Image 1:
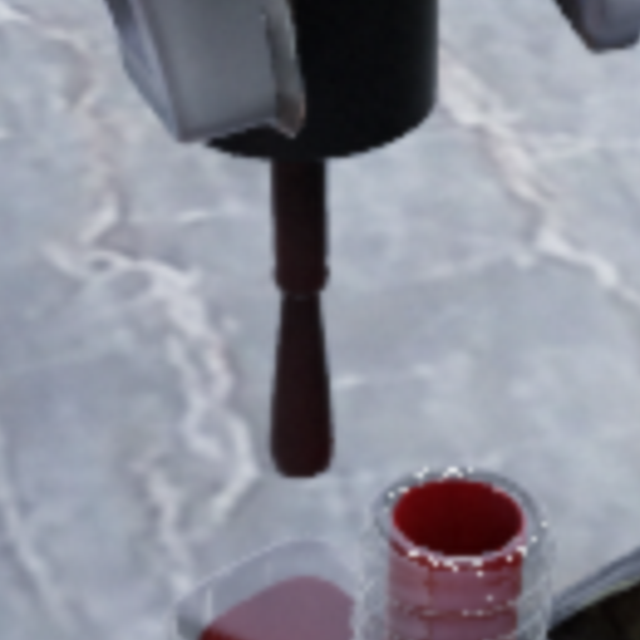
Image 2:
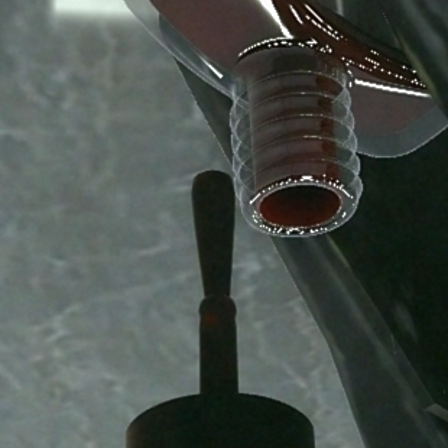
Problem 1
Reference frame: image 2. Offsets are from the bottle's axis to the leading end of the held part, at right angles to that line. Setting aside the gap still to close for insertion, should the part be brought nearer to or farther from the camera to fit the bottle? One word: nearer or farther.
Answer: farther
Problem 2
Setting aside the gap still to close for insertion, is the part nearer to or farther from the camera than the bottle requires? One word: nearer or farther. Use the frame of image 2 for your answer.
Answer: nearer
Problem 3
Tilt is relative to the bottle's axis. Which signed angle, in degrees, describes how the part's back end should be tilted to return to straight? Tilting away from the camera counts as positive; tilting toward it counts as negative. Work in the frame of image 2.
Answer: +2°
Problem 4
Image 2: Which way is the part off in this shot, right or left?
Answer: It's off to the left.
